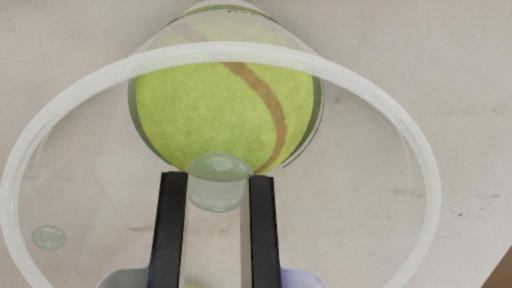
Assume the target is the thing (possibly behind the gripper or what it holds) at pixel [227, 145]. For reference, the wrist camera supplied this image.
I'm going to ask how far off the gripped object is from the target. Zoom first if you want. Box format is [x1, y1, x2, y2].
[140, 80, 290, 230]
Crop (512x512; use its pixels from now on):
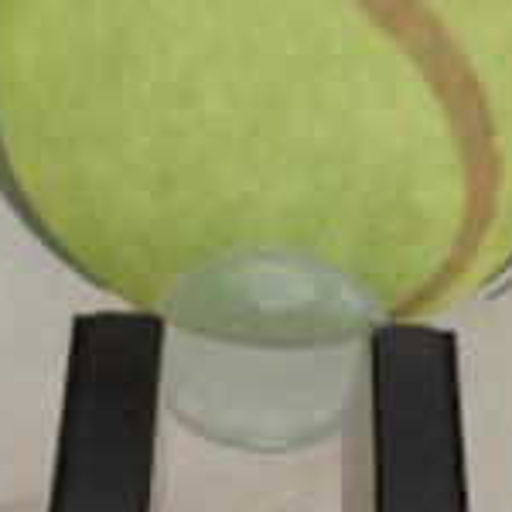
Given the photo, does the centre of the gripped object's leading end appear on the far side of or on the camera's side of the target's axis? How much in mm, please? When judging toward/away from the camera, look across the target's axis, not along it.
4.6 mm to the far side
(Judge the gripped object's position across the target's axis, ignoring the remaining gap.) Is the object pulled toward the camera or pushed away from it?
pushed
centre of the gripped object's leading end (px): (268, 330)
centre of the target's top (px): (299, 225)
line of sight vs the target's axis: 35°
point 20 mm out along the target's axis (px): (304, 373)
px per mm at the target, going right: 11.1
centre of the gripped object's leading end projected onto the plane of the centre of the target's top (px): (268, 266)
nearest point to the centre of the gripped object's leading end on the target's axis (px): (301, 287)
